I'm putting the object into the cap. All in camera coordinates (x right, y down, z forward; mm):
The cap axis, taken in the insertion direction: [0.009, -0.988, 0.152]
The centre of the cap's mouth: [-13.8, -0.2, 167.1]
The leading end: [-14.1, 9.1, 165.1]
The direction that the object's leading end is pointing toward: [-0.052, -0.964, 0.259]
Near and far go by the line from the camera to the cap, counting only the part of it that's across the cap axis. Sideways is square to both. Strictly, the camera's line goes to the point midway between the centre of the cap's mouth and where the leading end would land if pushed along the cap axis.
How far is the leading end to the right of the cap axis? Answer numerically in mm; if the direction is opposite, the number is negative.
-0.3
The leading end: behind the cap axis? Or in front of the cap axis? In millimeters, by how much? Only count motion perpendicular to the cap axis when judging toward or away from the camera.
in front, 0.6 mm
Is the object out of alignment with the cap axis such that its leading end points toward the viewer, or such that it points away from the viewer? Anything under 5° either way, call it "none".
away
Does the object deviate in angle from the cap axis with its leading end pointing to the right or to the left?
left
